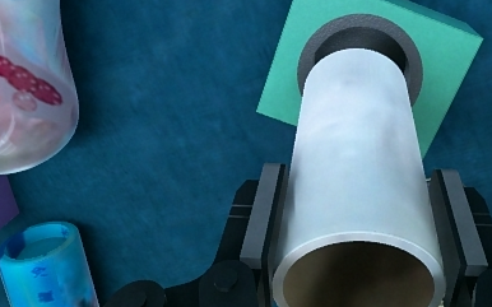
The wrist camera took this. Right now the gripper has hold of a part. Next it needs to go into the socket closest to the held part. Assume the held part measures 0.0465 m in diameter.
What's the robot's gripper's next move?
Tilt the part's tail end 12° towards the camera, pivoting on its leading end. Move the part 1.7 mm right and 3.1 mm towards the camera. Then push it straight in.
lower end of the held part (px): (355, 95)
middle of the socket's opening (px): (359, 76)
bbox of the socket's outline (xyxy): [309, 26, 410, 122]
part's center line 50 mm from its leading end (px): (356, 171)
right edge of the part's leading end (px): (407, 96)
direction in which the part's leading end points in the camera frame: [0.02, -0.53, 0.85]
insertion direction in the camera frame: [0.05, -0.34, 0.94]
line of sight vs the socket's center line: 18°
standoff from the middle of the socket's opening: 17.3 mm
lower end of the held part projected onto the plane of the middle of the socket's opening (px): (355, 82)
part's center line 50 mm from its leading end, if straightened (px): (352, 146)
